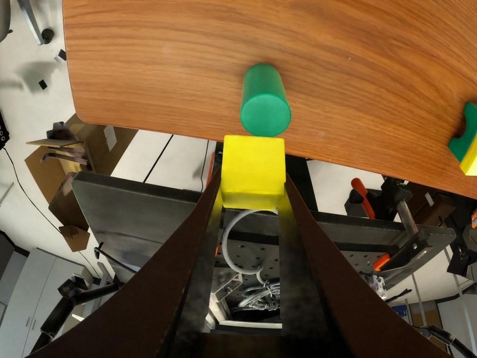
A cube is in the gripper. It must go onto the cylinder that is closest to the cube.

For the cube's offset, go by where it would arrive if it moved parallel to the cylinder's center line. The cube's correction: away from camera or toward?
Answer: Toward the camera.
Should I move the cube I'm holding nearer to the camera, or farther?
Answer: I should move it nearer.
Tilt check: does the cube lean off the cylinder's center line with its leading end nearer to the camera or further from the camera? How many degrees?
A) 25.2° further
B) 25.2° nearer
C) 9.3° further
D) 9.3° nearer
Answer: B
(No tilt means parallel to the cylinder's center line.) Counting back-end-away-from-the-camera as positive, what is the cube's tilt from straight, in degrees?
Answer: 25.2 degrees
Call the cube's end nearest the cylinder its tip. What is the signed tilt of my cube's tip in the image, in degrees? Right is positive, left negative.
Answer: 2.5°
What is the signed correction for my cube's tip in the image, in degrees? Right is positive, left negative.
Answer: -2.5°
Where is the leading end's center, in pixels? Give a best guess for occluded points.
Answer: (252, 149)
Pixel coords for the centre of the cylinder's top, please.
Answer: (265, 117)
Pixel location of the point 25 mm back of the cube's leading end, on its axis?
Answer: (250, 195)
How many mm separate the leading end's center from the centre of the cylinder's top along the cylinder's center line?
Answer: 18.1 mm
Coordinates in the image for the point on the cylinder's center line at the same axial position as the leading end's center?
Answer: (267, 134)
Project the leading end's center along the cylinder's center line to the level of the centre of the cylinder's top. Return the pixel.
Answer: (252, 131)
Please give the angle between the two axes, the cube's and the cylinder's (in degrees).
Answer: 25.3°
